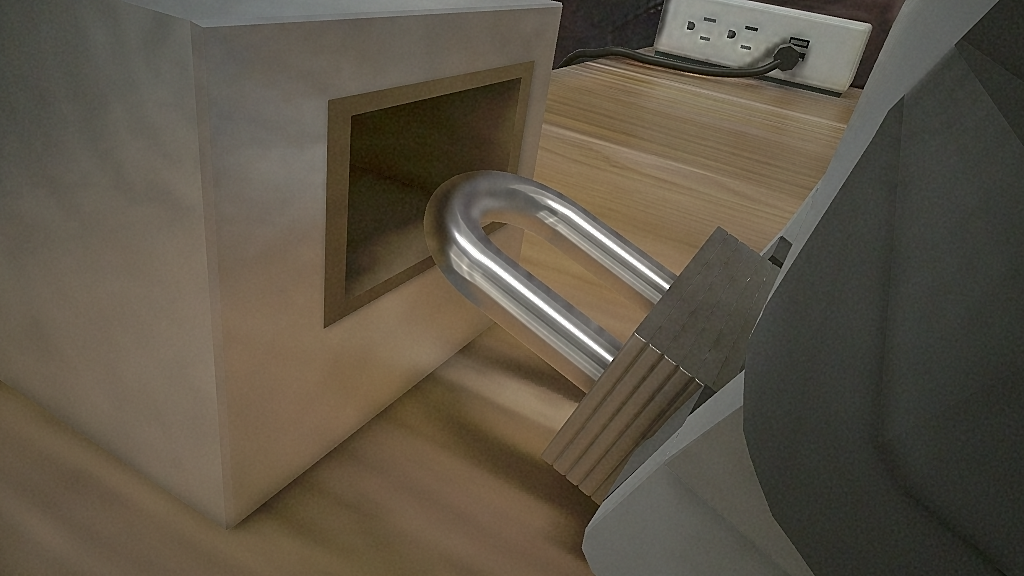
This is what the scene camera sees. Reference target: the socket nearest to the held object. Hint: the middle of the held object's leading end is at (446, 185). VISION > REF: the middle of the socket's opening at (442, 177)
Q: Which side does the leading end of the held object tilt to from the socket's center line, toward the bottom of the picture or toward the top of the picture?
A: up

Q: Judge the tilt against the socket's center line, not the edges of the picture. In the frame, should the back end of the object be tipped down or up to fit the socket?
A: up

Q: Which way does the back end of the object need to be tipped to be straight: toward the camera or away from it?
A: The back end needs to be tipped toward the camera.

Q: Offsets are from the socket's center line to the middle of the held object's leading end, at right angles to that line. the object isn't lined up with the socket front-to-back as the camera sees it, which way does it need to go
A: back, away from the camera

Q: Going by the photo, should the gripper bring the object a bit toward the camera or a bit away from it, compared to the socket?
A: A bit away from the camera, 1.3 mm.
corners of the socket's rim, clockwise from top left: (351, 115), (521, 76), (500, 217), (344, 302)
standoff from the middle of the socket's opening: 1.8 mm
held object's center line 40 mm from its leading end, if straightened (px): (696, 272)
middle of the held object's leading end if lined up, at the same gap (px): (451, 180)
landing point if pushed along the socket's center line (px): (436, 182)
